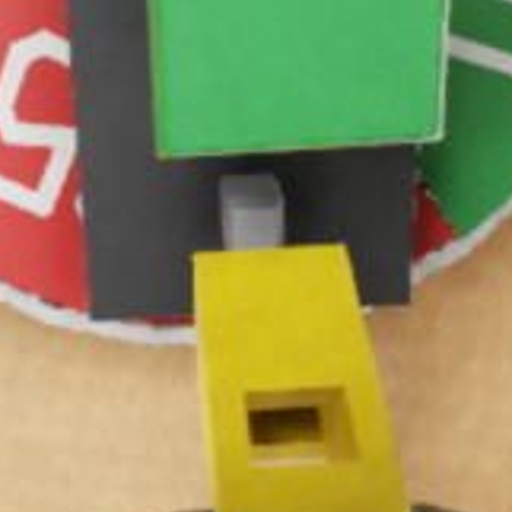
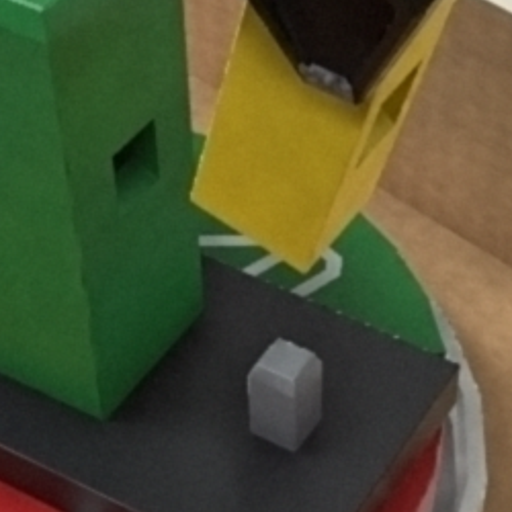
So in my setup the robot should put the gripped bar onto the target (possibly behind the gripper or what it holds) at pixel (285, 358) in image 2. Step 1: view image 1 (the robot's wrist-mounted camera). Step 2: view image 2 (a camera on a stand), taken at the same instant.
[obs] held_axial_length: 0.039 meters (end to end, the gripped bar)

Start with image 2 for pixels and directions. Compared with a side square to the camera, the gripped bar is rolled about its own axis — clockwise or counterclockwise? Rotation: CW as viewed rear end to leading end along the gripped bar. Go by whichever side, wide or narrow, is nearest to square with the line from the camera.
Clockwise
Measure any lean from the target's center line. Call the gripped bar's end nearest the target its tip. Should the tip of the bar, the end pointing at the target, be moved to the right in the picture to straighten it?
Yes
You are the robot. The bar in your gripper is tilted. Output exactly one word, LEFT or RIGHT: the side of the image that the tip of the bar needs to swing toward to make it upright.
RIGHT
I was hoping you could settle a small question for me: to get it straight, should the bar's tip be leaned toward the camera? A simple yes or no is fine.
Yes
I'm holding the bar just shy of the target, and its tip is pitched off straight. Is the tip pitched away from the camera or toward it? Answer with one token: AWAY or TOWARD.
AWAY
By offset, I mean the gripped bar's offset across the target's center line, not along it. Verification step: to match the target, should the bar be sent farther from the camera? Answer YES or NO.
YES
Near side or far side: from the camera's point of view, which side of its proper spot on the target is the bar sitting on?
Near side
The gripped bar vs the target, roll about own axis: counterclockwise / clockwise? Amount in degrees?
0 deg
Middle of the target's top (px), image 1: (256, 231)
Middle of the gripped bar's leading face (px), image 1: (268, 310)
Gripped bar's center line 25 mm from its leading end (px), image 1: (296, 485)
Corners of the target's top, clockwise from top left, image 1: (229, 206), (281, 203), (281, 255), (230, 257)
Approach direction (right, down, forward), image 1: [-0.01, -0.51, 0.86]
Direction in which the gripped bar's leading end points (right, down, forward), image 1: [-0.03, -0.72, 0.70]
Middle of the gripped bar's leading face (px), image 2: (282, 199)
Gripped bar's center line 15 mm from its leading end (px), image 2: (317, 99)
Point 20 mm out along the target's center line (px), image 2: (284, 232)
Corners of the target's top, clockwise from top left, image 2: (277, 333), (319, 351), (293, 383), (250, 364)
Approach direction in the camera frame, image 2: [-0.08, 0.68, 0.73]
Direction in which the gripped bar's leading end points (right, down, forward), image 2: [-0.32, 0.56, 0.77]
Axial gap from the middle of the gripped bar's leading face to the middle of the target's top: 25.4 mm
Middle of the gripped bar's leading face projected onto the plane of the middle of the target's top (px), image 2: (283, 363)
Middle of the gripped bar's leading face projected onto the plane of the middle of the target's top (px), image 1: (249, 233)
